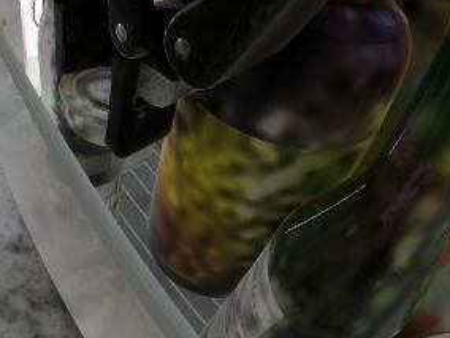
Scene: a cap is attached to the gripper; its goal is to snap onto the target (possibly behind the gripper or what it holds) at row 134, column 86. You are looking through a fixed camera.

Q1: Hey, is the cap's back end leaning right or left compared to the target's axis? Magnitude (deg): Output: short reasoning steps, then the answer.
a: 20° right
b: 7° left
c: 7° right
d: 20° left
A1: Leading end at (108,119)
10 mm back along its center line: (113,95)
If it were straight, that would be at (109,96)
The difference has a component of 3.8 px right
At about 3.09 px/mm, that's 3.8 / 3.09 = 1.2 mm
Its back end leans asin(1.2 / 10) = 7° that way, so its leading end points left
Final answer: c
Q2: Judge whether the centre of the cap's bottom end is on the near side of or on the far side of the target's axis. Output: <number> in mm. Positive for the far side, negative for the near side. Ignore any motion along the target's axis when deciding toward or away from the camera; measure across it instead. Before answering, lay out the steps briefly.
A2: Leading end at (108,119), target at (86,134)
Gap along the axis ≈ 6.6 mm
Pushed straight on, it lands at (107,133)
Its miss has a component of 1.6 px to the far side
Scale that way ≈ 1.96 px/mm
Offset = 1.6 / 1.96 = 0.8 mm
Final answer: 0.8
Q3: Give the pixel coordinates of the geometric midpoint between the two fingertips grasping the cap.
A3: (110,114)
